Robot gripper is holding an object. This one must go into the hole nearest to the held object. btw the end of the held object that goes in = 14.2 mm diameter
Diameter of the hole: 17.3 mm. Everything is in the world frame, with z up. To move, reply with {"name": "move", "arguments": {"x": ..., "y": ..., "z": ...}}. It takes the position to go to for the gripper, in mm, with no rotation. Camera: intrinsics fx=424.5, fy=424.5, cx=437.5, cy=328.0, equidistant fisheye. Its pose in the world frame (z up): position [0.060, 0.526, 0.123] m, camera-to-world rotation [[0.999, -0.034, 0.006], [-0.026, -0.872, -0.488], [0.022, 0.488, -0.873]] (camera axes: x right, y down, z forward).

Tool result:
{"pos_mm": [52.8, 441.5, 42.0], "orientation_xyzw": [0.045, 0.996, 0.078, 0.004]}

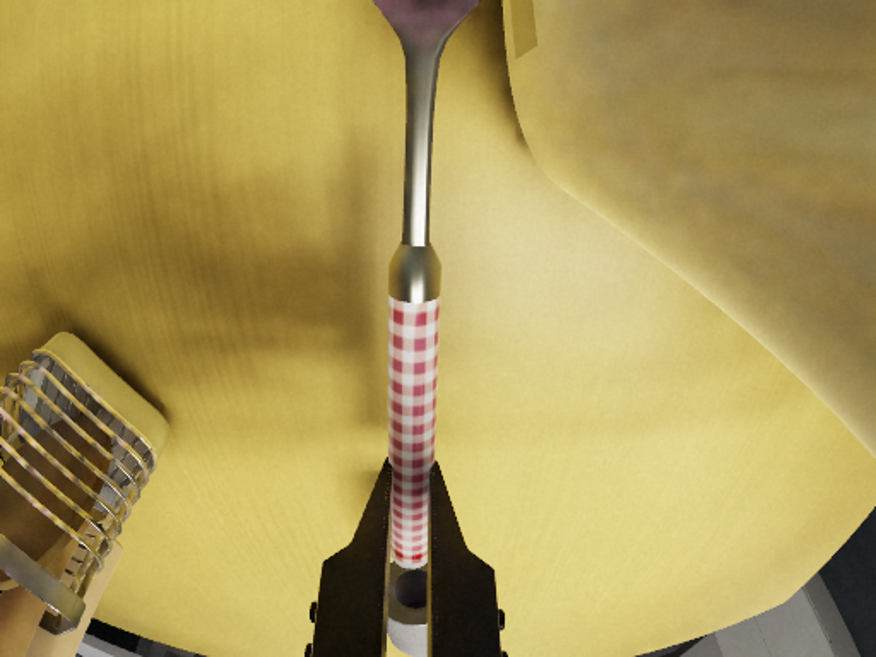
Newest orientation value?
[0.045, 0.996, 0.078, 0.004]

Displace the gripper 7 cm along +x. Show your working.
Now at [52.8, 441.5, 42.0]
Move by [70.0, 0.0, 0.0]
x: 52.8 + 70.0 = 122.8
y: 441.5 + 0.0 = 441.5
z: 42.0 + 0.0 = 42.0
=> {"name": "move", "arguments": {"x": 122.8, "y": 441.5, "z": 42.0}}
